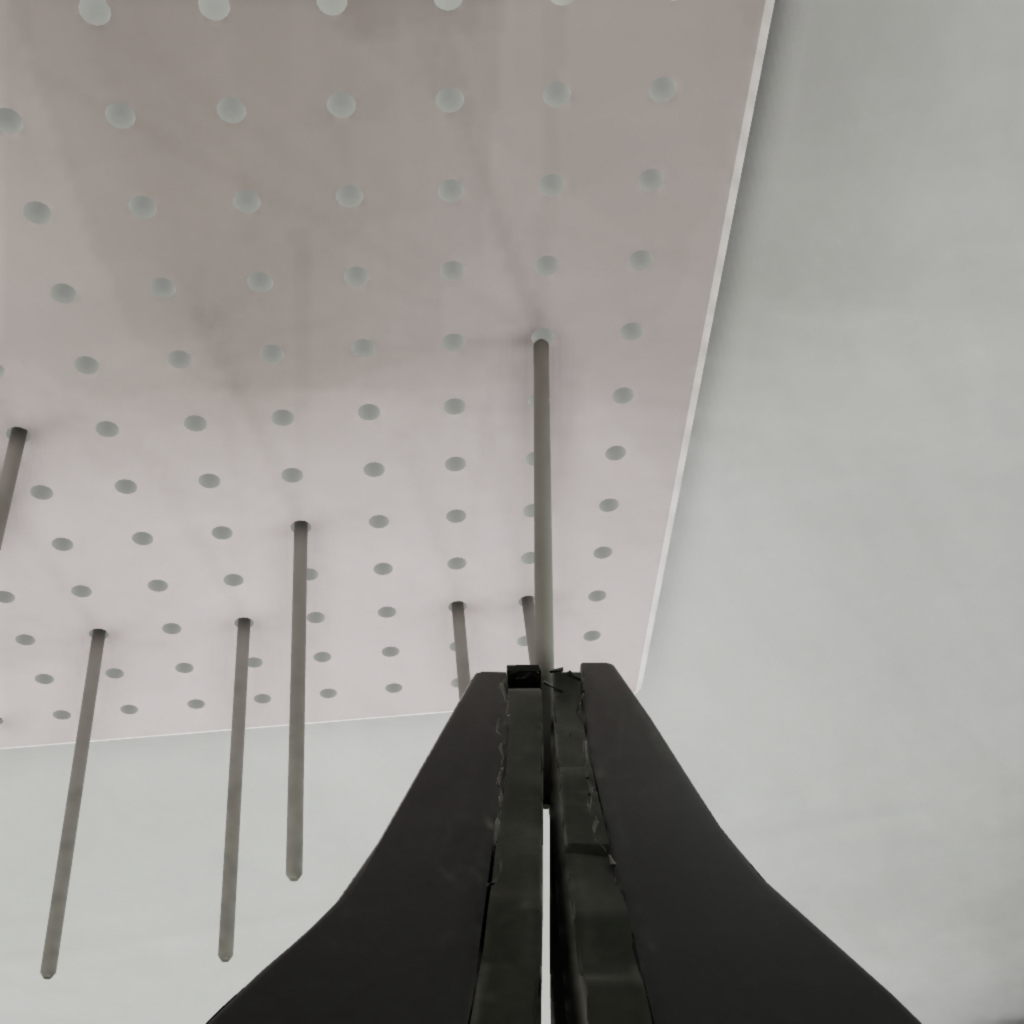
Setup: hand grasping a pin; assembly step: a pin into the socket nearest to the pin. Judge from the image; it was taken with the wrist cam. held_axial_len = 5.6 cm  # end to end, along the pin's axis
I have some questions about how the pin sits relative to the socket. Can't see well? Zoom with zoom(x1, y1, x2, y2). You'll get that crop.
zoom(420, 310, 660, 550)
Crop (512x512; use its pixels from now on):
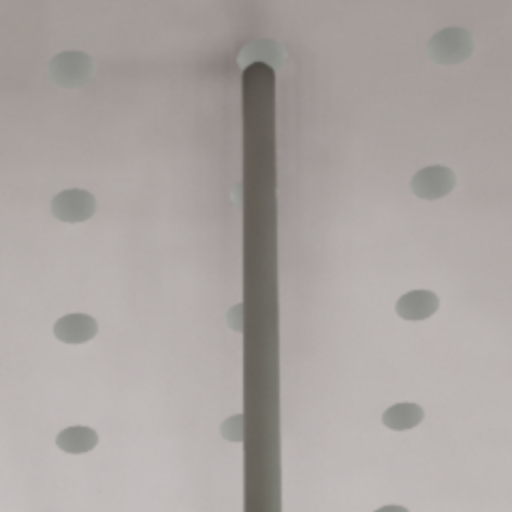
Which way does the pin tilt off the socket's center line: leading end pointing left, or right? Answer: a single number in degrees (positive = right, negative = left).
6
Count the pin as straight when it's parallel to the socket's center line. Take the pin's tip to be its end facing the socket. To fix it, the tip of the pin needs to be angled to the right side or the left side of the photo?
It needs to be angled to the left side.
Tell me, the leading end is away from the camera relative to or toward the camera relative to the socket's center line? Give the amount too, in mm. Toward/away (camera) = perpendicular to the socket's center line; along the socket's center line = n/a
toward, 0.1 mm
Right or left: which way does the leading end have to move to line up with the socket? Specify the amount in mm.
right, 0.3 mm
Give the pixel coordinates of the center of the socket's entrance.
(261, 57)
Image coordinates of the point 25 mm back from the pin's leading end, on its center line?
(262, 439)
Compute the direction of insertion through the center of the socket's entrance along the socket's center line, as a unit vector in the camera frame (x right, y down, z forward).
[-0.10, -0.75, 0.65]
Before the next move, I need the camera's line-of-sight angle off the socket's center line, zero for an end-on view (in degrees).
42°
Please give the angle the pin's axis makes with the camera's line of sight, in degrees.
42°
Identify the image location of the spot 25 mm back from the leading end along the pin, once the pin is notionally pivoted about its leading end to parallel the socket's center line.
(321, 433)
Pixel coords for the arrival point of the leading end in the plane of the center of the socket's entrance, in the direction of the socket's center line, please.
(256, 57)
